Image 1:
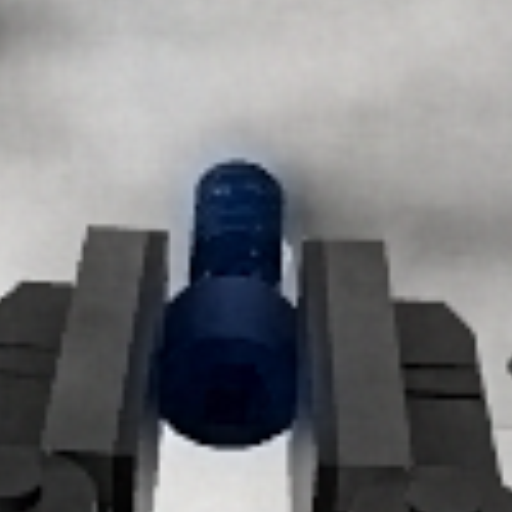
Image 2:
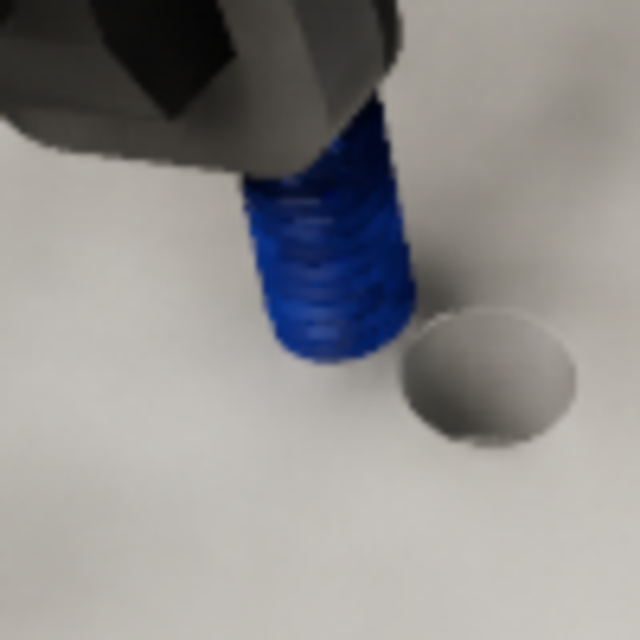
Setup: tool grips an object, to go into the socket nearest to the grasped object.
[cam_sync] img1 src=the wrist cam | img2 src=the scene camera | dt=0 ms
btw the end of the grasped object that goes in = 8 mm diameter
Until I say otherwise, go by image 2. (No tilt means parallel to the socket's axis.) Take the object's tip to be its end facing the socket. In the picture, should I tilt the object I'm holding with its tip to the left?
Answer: Yes
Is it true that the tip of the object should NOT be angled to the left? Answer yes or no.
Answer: no
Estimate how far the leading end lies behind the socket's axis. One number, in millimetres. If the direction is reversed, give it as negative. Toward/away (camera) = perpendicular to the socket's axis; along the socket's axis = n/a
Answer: 3.9
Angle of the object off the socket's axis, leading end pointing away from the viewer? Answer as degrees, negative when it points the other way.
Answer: -4
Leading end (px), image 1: (240, 194)
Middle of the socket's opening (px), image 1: (242, 255)
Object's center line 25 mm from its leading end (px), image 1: (228, 369)
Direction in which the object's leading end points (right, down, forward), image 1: [0.05, -0.57, 0.82]
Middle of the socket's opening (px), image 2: (488, 372)
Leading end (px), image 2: (342, 307)
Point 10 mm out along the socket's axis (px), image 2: (484, 223)
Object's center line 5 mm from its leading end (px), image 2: (327, 232)
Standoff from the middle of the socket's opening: 0.7 mm
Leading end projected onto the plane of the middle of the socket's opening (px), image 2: (343, 318)
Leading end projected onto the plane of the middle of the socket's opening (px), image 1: (240, 189)
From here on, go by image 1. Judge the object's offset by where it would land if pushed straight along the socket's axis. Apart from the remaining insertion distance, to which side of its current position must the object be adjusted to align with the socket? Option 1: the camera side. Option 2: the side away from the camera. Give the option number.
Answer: 2
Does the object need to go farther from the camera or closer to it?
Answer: Farther from the camera, by 8.4 mm.
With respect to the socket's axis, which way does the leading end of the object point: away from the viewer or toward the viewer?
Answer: Away
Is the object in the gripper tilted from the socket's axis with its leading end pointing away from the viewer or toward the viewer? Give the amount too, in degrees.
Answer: Away, 7°
